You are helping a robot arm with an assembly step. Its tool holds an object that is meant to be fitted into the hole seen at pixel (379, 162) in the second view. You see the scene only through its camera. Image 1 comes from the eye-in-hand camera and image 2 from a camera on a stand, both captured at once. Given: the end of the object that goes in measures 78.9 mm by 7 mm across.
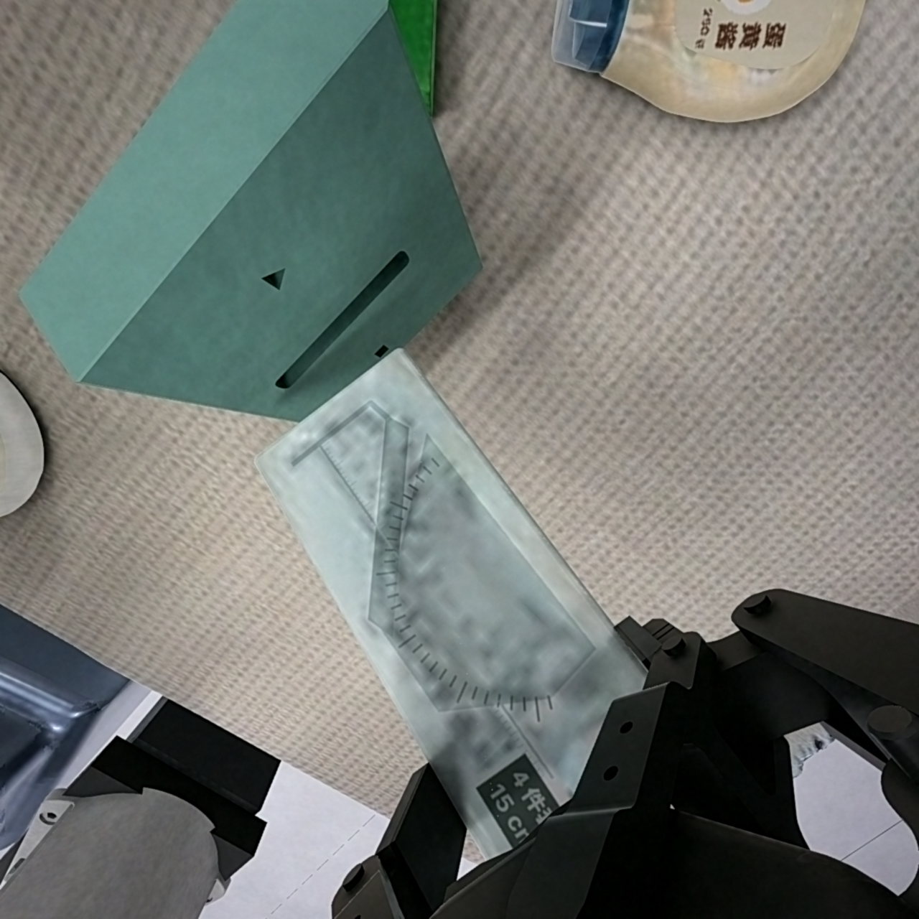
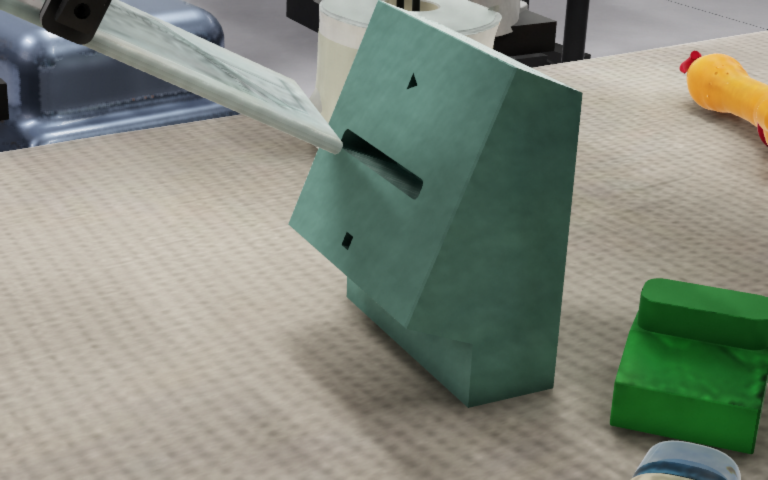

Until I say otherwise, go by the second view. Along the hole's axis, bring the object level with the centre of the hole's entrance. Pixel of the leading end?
[362, 131]

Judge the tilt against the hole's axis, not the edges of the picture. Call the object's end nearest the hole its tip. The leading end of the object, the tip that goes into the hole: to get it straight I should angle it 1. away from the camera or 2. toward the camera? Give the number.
1

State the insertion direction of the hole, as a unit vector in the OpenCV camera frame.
[0.81, 0.22, 0.55]

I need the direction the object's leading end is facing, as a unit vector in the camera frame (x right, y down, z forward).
[0.79, 0.32, 0.52]

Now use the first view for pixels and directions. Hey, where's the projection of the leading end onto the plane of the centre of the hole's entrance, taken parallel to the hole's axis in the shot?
[291, 358]

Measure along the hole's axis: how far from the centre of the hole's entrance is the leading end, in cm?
2.70 cm

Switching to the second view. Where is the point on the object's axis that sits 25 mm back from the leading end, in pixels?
[273, 97]

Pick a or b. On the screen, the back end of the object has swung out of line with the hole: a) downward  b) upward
b

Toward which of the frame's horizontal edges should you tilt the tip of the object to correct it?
Toward the top edge

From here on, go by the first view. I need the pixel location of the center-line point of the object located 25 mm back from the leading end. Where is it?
[358, 449]

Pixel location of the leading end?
[328, 403]

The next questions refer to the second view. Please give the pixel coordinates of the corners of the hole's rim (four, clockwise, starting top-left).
[346, 127], [424, 181], [416, 201], [338, 145]

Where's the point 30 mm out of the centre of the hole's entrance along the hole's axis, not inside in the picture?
[327, 146]

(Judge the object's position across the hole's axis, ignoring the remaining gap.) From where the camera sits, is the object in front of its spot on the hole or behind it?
behind

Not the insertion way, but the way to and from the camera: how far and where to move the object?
23.3 mm closer to the camera

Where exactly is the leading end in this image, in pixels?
[316, 117]

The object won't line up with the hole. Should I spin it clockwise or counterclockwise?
Spin it 8.3° counterclockwise.

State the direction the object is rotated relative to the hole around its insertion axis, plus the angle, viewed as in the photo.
clockwise, 8.3°

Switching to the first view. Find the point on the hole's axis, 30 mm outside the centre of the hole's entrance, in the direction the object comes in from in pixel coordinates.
[382, 372]

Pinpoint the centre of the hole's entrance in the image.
[341, 323]

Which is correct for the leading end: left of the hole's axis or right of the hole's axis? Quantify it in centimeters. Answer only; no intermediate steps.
2.61 cm left

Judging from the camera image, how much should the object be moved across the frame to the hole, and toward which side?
26.1 mm toward the right
